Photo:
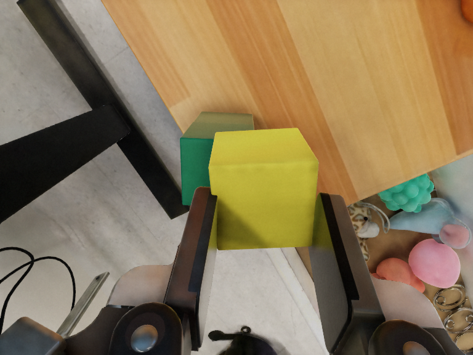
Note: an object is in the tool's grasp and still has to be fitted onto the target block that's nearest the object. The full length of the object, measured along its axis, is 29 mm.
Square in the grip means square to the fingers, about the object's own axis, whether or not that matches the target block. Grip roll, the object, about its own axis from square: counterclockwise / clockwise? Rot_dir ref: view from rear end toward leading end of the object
counterclockwise
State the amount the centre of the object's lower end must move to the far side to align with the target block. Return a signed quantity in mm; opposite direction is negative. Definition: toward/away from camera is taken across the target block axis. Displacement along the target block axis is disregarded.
6.6
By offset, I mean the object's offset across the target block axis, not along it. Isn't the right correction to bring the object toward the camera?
No
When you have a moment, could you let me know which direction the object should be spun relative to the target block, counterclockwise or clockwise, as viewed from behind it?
Clockwise
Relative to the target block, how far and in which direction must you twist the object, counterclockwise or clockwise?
Twist it 5° clockwise.
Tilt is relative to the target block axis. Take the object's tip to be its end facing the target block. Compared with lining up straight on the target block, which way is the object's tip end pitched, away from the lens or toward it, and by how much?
Toward the lens, 4°
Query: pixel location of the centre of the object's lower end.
(257,166)
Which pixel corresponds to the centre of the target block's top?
(217,175)
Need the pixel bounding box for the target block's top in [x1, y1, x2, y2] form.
[178, 137, 256, 209]
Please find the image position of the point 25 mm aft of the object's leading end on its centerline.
(262,201)
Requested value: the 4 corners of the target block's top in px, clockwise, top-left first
(178,137), (256,141), (251,209), (181,206)
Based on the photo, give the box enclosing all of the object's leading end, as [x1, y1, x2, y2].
[215, 127, 298, 201]
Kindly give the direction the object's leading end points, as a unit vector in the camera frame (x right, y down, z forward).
[0.00, -0.45, 0.89]
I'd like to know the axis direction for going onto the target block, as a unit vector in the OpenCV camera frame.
[0.03, -0.39, 0.92]
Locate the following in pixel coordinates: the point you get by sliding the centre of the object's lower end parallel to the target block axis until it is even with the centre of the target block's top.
(256,162)
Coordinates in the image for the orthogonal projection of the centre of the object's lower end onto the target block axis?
(216,179)
